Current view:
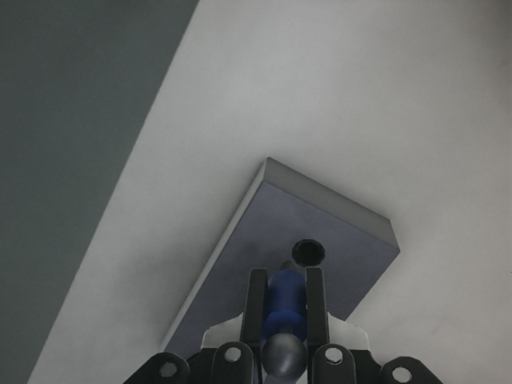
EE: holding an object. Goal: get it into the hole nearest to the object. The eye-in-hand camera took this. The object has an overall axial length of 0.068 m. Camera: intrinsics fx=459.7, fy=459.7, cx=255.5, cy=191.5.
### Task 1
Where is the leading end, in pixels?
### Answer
[288, 264]
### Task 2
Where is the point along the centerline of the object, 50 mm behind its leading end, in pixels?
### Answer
[285, 337]
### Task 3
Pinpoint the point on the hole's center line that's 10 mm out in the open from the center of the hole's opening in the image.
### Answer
[308, 265]
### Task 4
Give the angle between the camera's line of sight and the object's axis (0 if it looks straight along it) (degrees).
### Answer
29 degrees
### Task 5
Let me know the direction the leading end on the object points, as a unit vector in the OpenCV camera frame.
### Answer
[0.09, -0.35, 0.93]
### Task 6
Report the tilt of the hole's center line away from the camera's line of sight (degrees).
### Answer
32 degrees
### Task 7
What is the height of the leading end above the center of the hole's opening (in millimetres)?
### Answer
7.6 mm
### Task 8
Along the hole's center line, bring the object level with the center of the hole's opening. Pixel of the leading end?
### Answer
[289, 255]
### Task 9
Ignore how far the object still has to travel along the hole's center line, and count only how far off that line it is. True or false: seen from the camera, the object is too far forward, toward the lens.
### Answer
False
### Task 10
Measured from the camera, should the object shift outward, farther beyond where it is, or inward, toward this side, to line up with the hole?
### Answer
Inward
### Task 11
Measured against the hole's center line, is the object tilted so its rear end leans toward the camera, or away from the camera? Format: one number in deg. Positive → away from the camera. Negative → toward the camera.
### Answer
-5
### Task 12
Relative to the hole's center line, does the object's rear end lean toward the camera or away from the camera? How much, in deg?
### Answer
toward, 5 degrees
